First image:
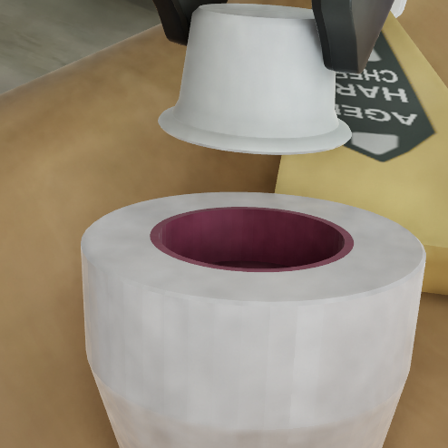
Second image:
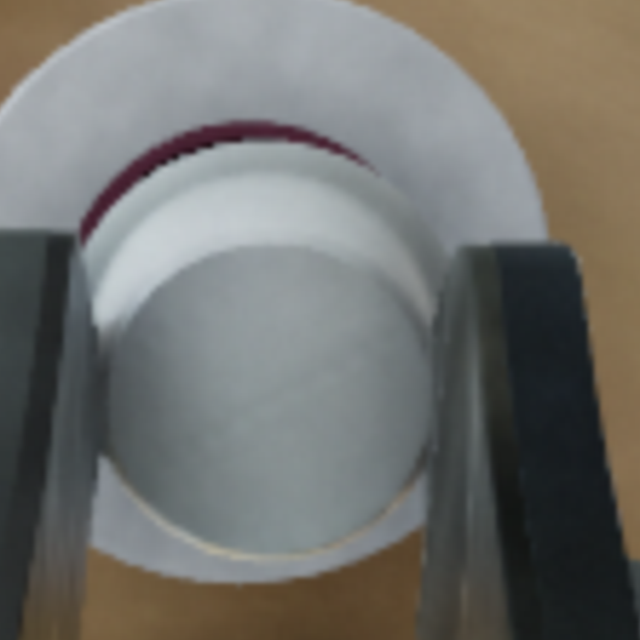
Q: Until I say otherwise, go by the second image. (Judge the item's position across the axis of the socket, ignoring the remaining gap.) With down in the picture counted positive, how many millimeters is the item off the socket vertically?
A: -1.7 mm
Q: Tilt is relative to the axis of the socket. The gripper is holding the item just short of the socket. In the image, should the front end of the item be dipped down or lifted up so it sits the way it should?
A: up
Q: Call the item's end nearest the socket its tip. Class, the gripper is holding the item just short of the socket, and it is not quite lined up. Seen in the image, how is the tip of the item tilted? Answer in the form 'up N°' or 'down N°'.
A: down 2°
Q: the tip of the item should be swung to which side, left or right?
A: left
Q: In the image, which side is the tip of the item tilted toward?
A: Right
